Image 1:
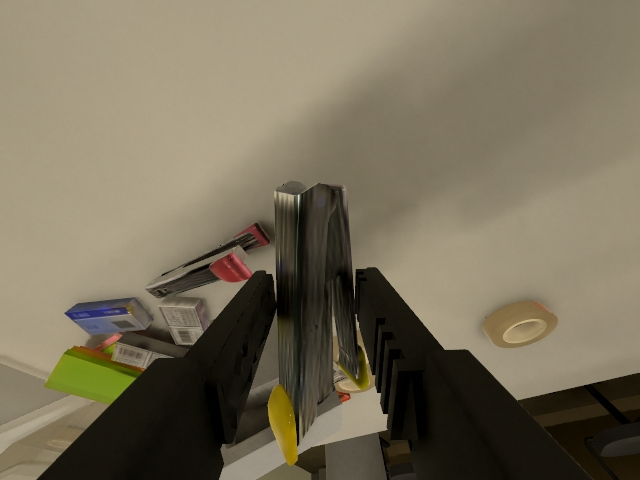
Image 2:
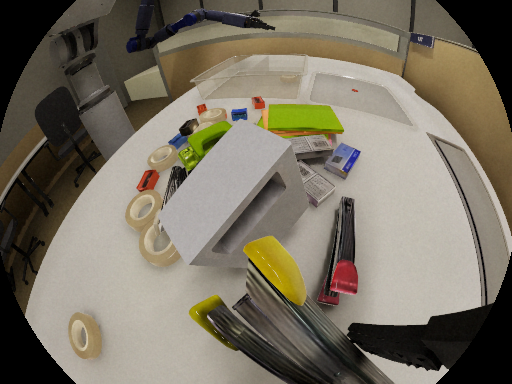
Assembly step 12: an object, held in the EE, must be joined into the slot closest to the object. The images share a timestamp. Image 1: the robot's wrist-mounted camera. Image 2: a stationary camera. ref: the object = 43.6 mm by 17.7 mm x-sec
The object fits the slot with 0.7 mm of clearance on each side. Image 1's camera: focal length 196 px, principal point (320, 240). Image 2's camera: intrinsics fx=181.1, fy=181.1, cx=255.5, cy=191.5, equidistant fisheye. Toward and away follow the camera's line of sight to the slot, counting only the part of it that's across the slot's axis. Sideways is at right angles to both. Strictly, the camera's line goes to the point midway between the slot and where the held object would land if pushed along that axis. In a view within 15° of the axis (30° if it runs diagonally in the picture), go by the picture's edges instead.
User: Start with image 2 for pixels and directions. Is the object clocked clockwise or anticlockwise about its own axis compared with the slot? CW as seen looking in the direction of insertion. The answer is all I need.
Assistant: Anticlockwise
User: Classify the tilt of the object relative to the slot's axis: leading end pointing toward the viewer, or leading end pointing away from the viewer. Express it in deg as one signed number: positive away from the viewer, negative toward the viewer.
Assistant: -8
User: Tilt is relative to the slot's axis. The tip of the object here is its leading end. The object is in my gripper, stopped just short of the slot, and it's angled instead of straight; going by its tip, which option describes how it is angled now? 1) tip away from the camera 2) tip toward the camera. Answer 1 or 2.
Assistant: 2
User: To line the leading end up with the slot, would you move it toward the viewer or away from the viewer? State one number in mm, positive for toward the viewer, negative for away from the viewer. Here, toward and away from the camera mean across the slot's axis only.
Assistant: -10
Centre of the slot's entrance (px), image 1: (272, 401)
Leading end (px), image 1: (322, 401)
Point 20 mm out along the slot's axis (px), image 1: (265, 381)
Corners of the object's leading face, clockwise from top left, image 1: (267, 420), (345, 358), (371, 386), (288, 470)
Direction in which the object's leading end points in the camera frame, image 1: [0.04, 0.93, 0.37]
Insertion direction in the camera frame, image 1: [0.04, 0.86, 0.51]
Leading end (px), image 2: (225, 277)
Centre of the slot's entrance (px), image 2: (251, 217)
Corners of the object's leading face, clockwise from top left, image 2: (248, 239), (272, 232), (211, 298), (183, 312)
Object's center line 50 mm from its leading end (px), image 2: (322, 366)
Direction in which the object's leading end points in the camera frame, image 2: [-0.68, -0.62, 0.39]
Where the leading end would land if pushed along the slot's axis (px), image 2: (201, 248)
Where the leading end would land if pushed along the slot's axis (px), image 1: (323, 416)
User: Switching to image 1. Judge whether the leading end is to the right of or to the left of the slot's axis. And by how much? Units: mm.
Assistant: Right, 22 mm
